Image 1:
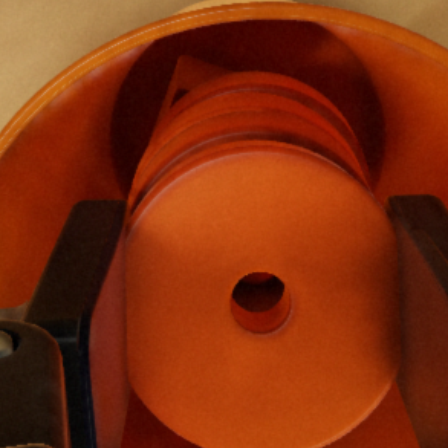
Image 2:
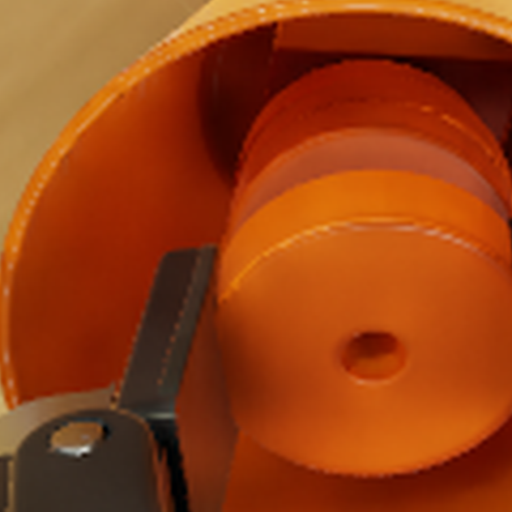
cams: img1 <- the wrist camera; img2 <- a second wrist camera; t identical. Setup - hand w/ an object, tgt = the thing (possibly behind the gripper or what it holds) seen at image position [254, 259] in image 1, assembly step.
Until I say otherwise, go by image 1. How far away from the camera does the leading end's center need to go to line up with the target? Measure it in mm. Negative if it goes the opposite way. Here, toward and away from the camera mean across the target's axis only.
0
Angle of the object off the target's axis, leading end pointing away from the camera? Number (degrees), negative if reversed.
+12
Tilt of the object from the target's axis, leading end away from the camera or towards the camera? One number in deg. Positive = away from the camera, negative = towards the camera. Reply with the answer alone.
+12
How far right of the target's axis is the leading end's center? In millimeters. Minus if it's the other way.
0
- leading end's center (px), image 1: (257, 283)
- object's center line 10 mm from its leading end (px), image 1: (259, 301)
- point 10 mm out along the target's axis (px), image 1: (257, 291)
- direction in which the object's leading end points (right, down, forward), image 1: [0.04, 0.07, 1.00]
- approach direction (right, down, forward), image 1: [0.02, -0.15, 0.99]
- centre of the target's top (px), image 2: (374, 271)
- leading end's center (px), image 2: (373, 298)
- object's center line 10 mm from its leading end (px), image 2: (375, 357)
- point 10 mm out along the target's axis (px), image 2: (373, 309)
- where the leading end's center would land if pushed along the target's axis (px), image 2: (373, 270)
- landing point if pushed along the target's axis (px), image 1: (254, 260)
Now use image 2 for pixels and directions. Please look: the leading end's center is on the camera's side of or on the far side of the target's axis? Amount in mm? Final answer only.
0 mm
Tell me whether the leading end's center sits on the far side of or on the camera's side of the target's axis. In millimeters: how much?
0 mm
